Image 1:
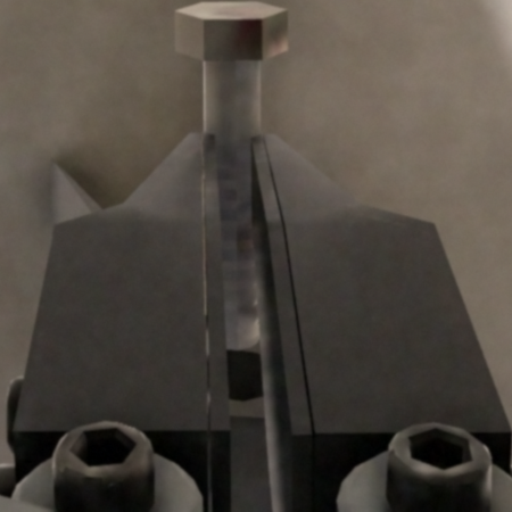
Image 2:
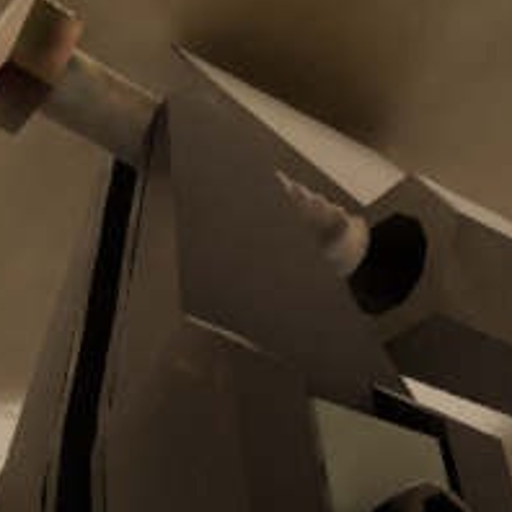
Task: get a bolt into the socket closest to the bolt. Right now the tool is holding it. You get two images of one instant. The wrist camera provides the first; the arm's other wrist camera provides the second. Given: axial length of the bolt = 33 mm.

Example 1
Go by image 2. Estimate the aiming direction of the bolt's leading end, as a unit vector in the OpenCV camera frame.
[0.81, 0.52, 0.27]
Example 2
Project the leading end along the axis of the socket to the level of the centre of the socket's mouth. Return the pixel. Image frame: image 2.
[385, 267]
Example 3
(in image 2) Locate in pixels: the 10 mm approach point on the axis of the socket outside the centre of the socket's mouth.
[296, 221]
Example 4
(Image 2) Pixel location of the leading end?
[350, 251]
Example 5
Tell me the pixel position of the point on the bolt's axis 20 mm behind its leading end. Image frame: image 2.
[148, 135]
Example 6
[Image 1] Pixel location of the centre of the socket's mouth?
[236, 374]
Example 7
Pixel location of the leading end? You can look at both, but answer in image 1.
[233, 340]
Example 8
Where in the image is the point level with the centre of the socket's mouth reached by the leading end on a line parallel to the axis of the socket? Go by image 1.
[233, 375]
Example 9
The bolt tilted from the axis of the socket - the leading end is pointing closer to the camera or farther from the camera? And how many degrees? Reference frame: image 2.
7° closer
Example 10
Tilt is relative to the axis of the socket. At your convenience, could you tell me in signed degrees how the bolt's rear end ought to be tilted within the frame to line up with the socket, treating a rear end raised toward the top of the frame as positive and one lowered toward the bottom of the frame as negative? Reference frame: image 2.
-4°
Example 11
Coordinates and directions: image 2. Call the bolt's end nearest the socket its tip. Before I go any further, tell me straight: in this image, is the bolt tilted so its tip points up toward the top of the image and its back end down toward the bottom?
No
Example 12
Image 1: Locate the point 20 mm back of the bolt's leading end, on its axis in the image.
[232, 145]
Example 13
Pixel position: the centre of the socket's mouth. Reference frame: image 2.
[387, 263]
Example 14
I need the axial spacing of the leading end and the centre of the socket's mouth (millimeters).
4.0
